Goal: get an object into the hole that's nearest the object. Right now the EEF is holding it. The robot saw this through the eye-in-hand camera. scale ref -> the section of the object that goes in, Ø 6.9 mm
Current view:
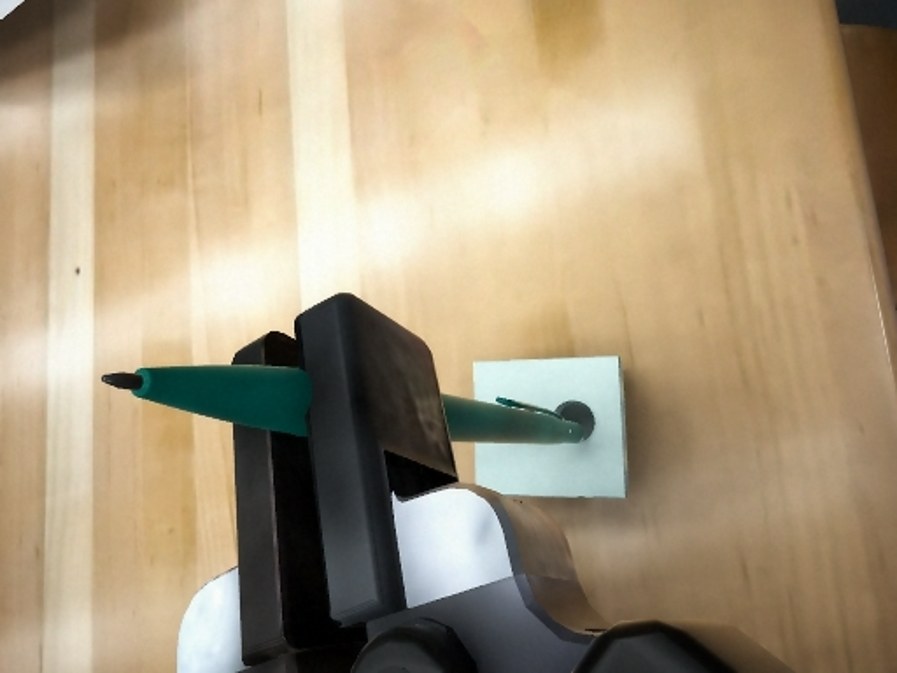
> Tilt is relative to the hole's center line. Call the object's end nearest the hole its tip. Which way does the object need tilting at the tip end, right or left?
Left
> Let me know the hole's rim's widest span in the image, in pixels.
44
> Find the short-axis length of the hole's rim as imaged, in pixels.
42
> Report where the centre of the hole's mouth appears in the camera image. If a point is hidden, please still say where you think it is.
[573, 421]
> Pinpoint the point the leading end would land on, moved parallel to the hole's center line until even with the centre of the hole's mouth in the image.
[574, 432]
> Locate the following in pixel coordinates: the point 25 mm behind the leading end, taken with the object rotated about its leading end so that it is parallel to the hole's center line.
[563, 434]
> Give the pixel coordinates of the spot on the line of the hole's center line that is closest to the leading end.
[572, 421]
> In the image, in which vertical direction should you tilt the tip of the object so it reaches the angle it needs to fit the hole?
Up
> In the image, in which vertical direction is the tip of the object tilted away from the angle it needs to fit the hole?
Down
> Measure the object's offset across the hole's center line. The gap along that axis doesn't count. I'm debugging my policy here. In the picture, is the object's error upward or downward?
Downward
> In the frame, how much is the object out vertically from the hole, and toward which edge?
3 mm, toward the bottom edge
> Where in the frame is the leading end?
[573, 432]
